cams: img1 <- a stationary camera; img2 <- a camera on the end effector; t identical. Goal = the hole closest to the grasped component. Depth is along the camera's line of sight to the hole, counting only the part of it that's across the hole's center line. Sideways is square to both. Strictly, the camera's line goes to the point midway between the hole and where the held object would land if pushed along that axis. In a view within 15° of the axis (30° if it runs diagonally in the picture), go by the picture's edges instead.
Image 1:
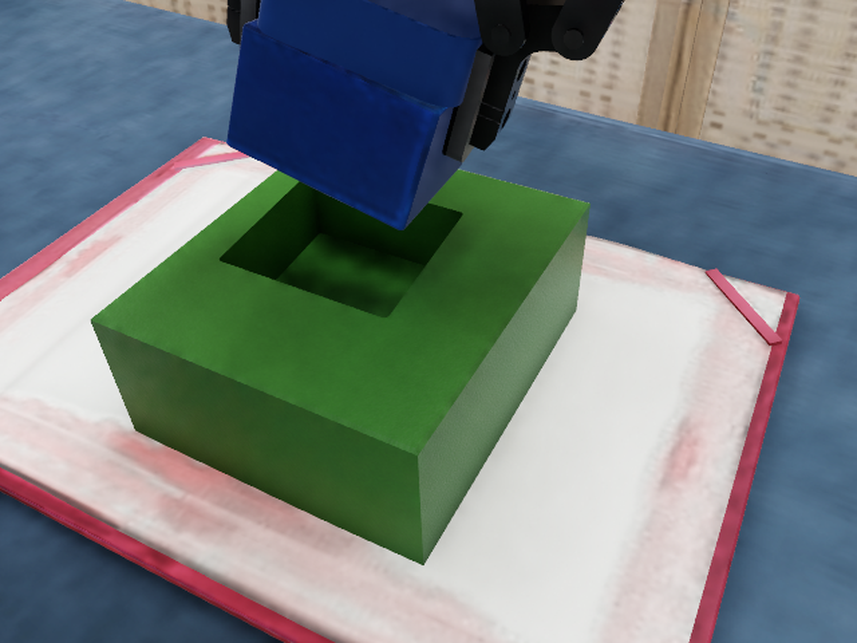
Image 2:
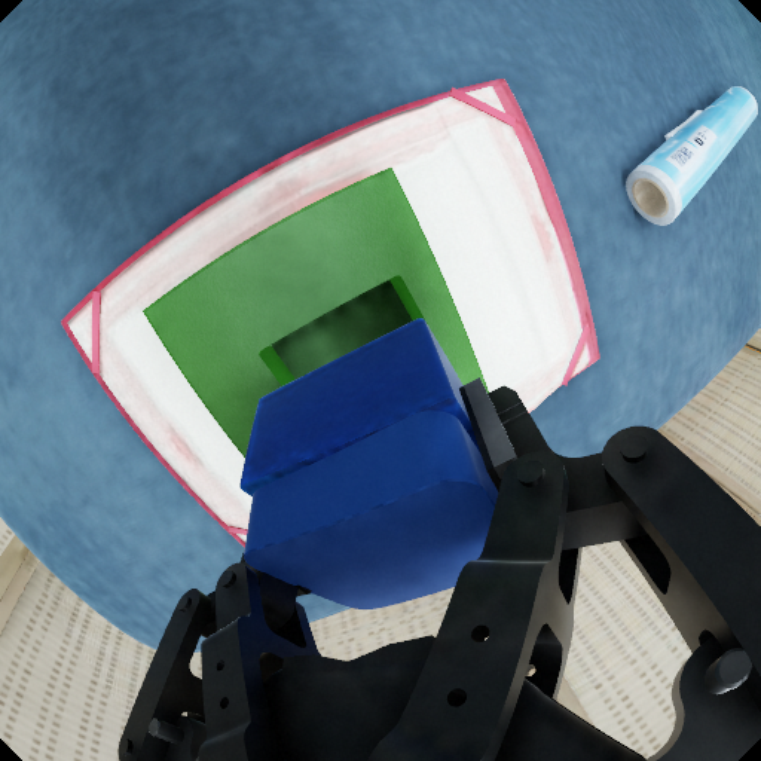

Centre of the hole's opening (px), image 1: (344, 235)
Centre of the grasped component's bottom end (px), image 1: (351, 156)
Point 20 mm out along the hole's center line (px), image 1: (338, 186)
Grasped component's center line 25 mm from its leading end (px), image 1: (368, 85)
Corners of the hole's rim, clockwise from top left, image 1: (208, 257), (312, 170), (473, 215), (385, 318)
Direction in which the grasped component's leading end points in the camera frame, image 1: [-0.27, 0.76, 0.58]
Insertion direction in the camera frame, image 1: [0.02, 0.74, 0.67]
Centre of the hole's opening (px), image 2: (366, 372)
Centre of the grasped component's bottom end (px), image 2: (379, 413)
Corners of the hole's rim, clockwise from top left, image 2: (258, 352), (407, 270), (460, 390), (331, 461)
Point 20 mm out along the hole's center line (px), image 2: (375, 389)
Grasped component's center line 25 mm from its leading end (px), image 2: (386, 468)
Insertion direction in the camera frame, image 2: [-0.21, -0.35, 0.91]
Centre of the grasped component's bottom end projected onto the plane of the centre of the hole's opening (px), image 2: (365, 384)
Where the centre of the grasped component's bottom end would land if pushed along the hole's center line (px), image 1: (358, 230)

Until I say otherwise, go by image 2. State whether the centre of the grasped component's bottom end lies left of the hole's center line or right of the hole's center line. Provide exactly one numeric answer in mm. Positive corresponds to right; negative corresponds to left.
-2.6

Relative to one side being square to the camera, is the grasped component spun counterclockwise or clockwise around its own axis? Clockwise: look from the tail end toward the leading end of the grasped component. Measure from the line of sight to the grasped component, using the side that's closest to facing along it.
Counterclockwise

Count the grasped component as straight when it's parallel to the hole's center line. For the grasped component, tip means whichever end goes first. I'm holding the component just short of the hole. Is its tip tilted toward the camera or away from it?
Toward the camera.

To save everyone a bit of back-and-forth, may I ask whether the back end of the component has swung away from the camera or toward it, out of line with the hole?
Away

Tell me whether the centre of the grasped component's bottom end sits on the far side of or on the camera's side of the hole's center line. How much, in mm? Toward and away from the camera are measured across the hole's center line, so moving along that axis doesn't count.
4.8 mm to the far side

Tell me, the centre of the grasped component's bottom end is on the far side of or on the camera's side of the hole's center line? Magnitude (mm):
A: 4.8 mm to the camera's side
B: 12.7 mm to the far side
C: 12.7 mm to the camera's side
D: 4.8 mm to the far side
D

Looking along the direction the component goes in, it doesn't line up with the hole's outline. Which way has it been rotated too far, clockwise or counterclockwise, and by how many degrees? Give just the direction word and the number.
counterclockwise 3

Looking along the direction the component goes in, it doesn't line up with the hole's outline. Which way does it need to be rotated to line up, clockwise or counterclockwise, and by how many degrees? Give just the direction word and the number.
clockwise 3

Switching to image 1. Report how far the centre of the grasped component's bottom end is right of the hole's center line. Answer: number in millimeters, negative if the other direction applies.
5.0
